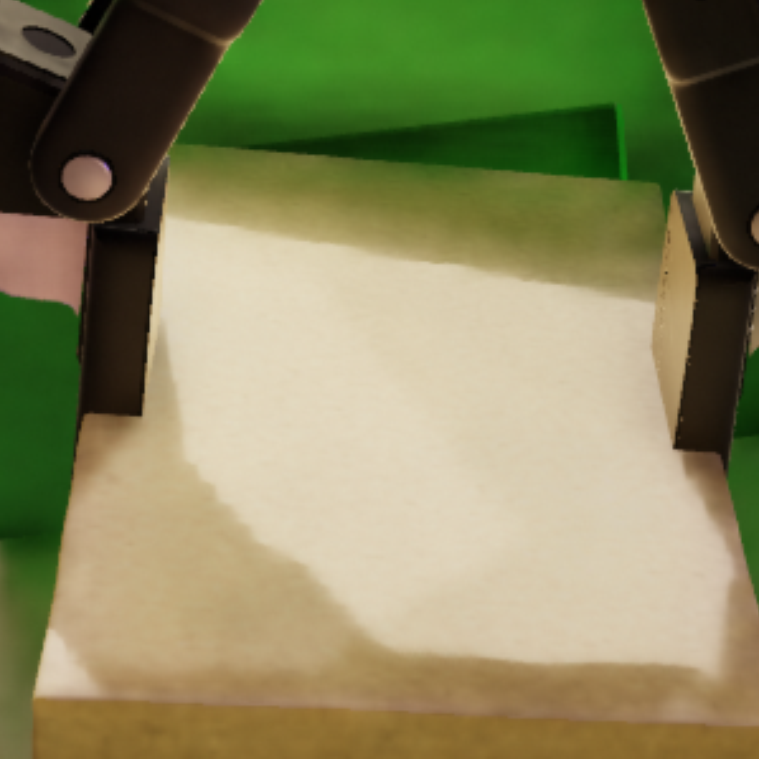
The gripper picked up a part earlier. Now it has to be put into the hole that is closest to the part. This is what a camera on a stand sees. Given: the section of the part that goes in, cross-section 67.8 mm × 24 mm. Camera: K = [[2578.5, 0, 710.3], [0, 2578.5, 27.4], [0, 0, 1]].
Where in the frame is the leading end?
(395, 239)
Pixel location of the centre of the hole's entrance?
(369, 214)
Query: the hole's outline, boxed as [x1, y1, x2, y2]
[88, 101, 633, 324]
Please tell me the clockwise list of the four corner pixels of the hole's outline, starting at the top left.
(88, 164), (622, 101), (633, 260), (121, 324)
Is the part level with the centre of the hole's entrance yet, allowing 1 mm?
No
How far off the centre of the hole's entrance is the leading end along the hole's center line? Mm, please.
10 mm
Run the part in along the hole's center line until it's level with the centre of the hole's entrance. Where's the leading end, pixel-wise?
(391, 193)
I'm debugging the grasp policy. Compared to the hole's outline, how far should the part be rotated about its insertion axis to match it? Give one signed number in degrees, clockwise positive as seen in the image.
-12°
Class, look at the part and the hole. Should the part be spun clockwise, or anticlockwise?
anticlockwise
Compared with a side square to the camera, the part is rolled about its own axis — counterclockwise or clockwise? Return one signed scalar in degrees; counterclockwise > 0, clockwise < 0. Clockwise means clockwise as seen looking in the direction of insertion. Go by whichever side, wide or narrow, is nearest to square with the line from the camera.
-6
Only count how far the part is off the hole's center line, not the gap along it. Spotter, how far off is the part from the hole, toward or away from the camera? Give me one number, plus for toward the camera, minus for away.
+3 mm
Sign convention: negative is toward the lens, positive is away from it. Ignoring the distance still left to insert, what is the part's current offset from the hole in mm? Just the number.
-3
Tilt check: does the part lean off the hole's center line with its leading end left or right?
Right
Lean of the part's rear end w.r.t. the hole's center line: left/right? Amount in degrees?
Left, 2 deg
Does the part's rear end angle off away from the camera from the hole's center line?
No
